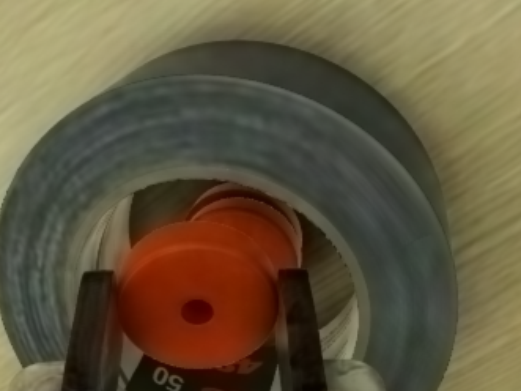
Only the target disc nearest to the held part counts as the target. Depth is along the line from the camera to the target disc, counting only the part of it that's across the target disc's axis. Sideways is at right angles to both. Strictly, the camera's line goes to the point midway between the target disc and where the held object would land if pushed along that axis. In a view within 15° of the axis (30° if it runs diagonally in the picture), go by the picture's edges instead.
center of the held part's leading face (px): (197, 284)
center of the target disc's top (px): (234, 267)
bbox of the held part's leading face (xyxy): [119, 218, 275, 342]
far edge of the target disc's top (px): (210, 314)
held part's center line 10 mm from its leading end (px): (197, 311)
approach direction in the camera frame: [0.22, -0.45, 0.87]
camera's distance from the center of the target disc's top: 21.9 cm
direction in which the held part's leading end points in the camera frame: [-0.01, -0.60, 0.80]
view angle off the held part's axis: 37°
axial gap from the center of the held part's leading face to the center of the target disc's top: 40.1 mm
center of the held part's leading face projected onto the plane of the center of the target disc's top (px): (231, 220)
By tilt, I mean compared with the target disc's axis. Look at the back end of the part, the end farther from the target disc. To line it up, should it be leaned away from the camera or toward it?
Toward it
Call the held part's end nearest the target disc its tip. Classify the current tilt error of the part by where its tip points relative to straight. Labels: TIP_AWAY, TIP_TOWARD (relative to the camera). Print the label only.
TIP_TOWARD
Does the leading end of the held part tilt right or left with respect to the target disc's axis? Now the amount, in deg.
16° left
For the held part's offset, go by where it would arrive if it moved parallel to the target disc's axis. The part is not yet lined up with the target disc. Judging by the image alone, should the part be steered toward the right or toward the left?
Toward the right
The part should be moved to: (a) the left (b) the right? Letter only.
b
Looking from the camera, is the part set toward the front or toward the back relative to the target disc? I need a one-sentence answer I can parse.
It is set toward the front.
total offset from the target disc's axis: 14.7 mm
